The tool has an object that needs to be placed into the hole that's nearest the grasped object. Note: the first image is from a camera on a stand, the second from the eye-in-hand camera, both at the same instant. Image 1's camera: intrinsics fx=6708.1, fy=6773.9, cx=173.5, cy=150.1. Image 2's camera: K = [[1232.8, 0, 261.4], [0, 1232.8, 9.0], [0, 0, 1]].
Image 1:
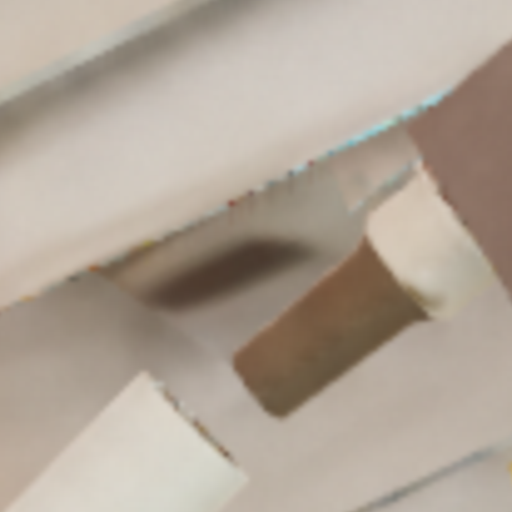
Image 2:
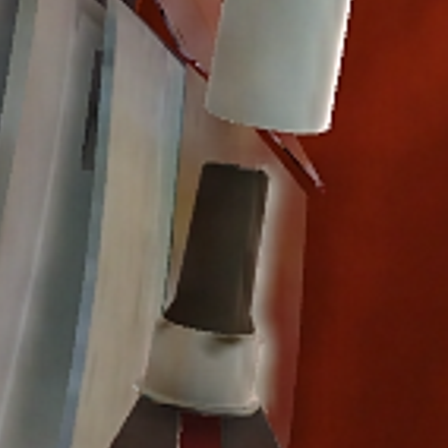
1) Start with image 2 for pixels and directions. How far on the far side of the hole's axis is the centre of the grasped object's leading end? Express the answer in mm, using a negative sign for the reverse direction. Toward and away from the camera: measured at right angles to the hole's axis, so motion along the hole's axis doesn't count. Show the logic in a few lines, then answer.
Image 2: leading end at x=236, y=166, hole at x=266, y=117
Image 1: leading end at x=253, y=390, hole at x=195, y=425
Let g be the gap along the axis, d the offset away from image 2's camera, and s the offset to the right in image 2
s ≈ -2.5 mm
In image 2 it looks 6.3 mm out along the axis: 0.99 g - 0.17 d = 6.3
In image 1 it looks 1.7 mm across the axis (right is positive): -0.78 d - 0.63 s = 1.7
Solving: g = 6.3 mm, d = -0.2 mm
Answer: -0.2
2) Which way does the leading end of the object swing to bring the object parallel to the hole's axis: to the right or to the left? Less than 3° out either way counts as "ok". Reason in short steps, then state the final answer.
Leading end at x=236, y=166
20 mm back along its center line: x=207, y=334
If it were straight, that would be at x=210, y=327
The difference has a component of 1.5 px to the left
At about 8.37 px/mm, that's 1.5 / 8.37 = 0.2 mm
Its back end leans asin(0.2 / 20) = 1° that way, so its leading end points to the right
Answer: ok
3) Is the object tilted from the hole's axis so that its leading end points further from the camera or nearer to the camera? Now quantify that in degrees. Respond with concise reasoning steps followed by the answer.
Leading end at x=236, y=166
20 mm back along its center line: x=207, y=334
If it were straight, that would be at x=210, y=327
The difference has a component of 8.7 px nearer to the camera
At about 2.88 px/mm, that's 8.7 / 2.88 = 3.0 mm
Its back end leans asin(3.0 / 20) = 9° that way, so its leading end points further from the camera
Answer: 9° further
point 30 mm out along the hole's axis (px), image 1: x=408, y=207
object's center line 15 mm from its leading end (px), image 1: x=371, y=296
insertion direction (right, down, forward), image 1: [-0.70, 0.71, 0.03]
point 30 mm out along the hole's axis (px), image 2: x=225, y=359
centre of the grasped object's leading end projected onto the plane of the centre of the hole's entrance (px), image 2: x=245, y=114
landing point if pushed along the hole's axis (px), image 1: x=208, y=436
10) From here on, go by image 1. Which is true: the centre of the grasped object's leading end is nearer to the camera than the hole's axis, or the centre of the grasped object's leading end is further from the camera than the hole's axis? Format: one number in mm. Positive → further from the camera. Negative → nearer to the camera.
1.8
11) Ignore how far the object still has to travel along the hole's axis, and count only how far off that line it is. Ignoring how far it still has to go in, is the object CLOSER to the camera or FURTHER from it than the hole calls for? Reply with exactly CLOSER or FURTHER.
FURTHER
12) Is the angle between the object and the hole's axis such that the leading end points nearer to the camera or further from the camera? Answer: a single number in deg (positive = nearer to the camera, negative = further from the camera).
-5
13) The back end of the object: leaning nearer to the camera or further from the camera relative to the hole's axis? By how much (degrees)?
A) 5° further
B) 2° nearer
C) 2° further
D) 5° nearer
D
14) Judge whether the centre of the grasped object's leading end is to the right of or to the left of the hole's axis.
right
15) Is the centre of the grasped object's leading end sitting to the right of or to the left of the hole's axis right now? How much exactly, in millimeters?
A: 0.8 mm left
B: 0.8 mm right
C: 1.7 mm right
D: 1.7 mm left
C
